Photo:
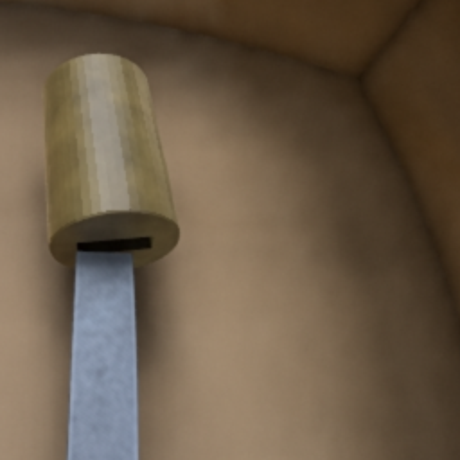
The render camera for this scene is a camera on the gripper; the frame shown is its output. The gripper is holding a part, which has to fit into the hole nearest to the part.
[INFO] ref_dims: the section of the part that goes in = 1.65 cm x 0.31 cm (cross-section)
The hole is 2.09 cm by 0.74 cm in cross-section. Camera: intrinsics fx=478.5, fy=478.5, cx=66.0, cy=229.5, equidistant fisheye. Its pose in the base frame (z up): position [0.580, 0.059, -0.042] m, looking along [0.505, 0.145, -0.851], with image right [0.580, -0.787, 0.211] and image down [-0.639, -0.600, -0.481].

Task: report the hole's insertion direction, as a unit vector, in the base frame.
[0.77, 0.64, 0.00]

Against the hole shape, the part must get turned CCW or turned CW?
CCW

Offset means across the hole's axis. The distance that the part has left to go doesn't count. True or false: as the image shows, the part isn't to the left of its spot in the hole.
False

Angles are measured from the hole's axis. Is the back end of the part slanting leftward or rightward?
It slants leftward.

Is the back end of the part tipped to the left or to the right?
left

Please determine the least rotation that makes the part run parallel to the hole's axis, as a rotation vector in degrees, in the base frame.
[-1, 1, 5]

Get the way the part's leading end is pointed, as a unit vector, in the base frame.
[0.82, 0.57, 0.02]

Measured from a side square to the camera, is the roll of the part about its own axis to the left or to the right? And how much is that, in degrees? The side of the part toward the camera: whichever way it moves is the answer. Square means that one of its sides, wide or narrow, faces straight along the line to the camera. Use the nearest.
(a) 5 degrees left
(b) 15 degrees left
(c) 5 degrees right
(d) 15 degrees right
c

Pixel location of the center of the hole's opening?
(115, 245)

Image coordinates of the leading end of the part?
(104, 253)

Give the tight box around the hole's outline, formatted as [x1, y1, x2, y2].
[76, 236, 154, 254]

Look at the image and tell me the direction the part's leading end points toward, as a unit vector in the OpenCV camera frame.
[0.03, -0.88, 0.48]

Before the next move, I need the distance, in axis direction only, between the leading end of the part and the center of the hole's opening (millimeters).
2 mm

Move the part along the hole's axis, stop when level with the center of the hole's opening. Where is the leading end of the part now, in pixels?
(103, 246)

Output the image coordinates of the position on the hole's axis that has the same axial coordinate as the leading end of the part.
(115, 253)
